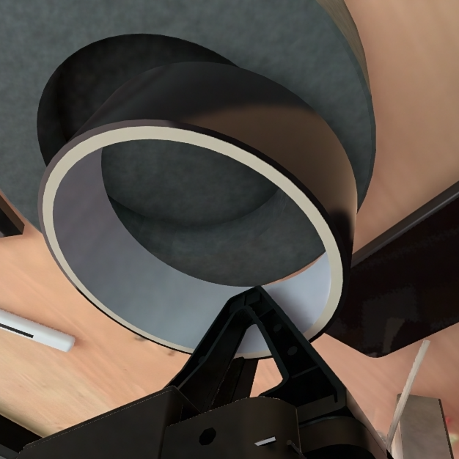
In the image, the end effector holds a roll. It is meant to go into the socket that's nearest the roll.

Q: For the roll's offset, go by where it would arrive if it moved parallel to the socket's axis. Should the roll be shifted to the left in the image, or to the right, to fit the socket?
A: It should be shifted to the left.

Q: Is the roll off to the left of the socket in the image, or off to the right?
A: It's off to the right.

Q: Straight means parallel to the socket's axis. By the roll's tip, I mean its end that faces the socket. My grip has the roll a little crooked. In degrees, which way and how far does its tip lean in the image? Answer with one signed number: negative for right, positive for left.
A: -8°
